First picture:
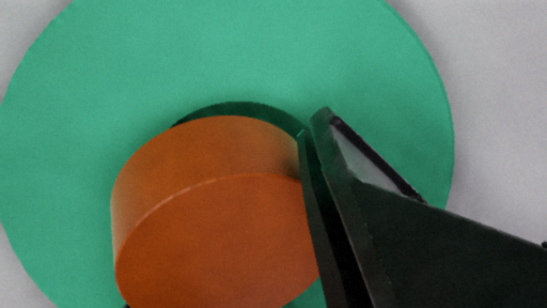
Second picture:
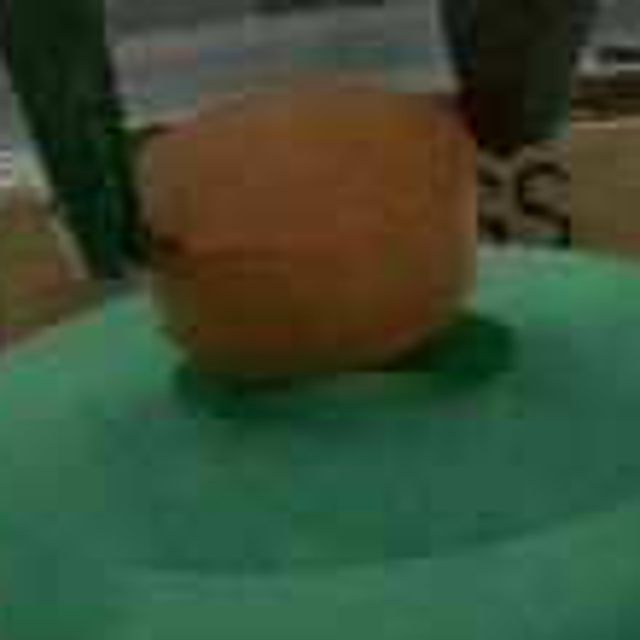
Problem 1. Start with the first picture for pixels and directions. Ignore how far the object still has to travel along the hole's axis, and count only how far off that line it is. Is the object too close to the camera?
Yes.

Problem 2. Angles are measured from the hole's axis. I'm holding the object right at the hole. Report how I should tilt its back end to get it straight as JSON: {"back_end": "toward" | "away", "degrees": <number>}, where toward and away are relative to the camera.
{"back_end": "toward", "degrees": 16}

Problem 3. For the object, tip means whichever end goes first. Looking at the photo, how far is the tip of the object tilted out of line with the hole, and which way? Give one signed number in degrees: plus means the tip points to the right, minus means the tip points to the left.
-7°

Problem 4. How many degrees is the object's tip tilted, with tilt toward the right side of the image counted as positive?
-7°

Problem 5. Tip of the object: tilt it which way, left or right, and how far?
7° to the right

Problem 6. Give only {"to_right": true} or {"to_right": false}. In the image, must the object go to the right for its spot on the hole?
{"to_right": true}

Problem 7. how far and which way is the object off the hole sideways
4.4 mm left
